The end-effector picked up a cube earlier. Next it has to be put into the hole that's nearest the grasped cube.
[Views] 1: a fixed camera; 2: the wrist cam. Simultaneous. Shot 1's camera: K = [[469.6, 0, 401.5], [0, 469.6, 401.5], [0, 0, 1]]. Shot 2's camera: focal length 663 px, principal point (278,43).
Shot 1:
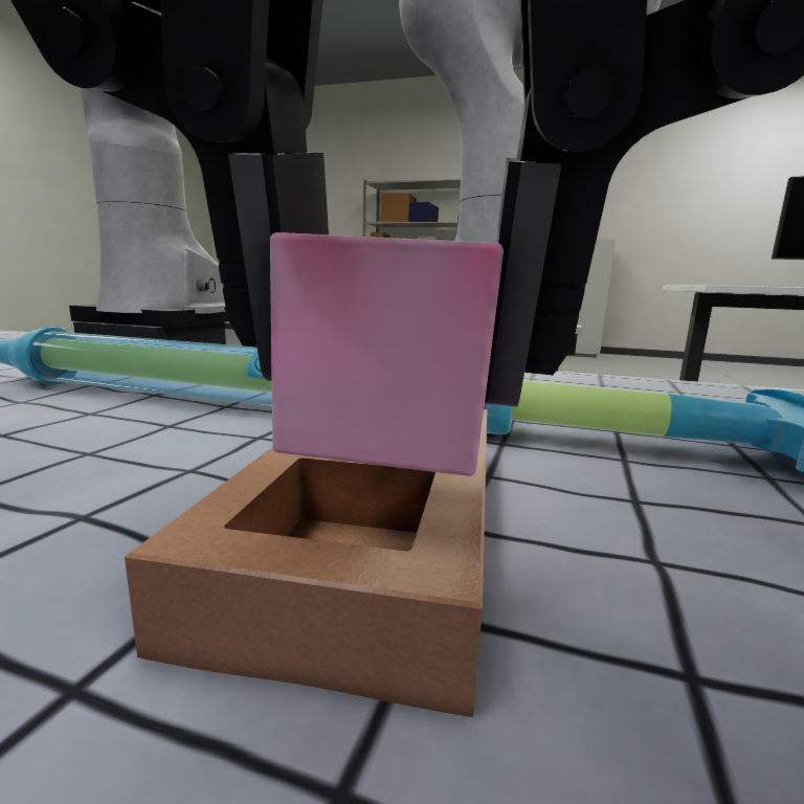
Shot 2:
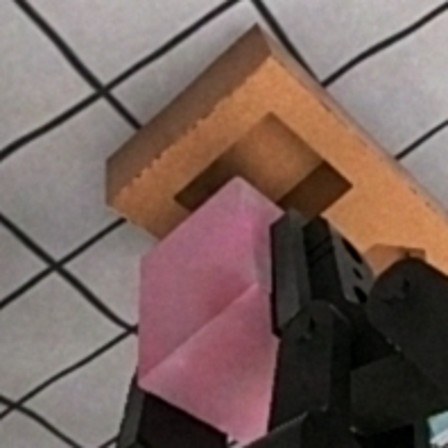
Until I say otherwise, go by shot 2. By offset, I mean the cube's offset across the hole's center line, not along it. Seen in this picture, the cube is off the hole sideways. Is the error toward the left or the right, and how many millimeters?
Toward the left, 12 mm
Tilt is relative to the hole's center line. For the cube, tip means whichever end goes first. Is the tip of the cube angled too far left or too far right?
Too far right
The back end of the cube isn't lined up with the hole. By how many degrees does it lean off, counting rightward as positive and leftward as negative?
-3°
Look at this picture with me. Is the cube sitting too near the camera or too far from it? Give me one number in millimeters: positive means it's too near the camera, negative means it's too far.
-1 mm
